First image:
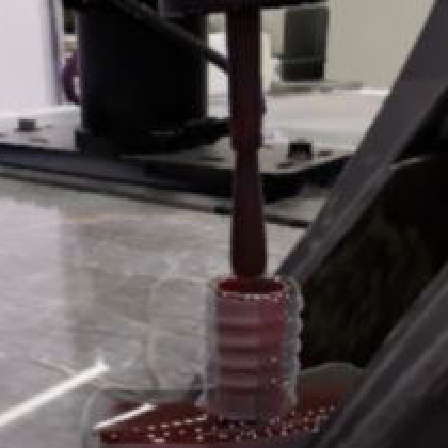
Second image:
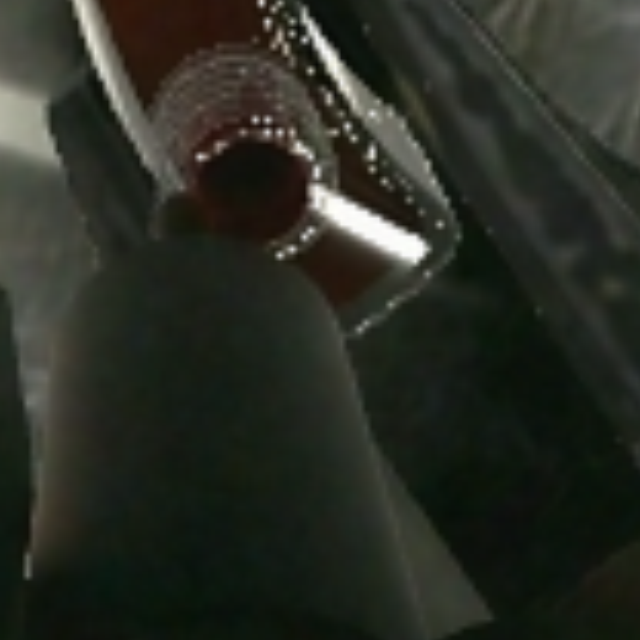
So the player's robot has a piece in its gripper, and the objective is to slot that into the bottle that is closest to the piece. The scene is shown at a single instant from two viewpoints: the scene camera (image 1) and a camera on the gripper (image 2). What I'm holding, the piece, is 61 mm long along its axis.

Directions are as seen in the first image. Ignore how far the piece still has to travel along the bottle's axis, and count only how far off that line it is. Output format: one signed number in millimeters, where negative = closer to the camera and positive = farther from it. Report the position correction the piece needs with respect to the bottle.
5
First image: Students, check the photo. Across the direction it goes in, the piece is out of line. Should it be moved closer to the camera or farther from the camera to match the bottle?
Farther
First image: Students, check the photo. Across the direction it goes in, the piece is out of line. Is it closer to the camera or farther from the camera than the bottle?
Closer
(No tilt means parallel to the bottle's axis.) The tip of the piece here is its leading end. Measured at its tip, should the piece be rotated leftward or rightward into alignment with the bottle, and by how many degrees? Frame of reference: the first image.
Leftward, 4°
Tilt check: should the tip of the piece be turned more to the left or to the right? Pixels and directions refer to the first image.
left
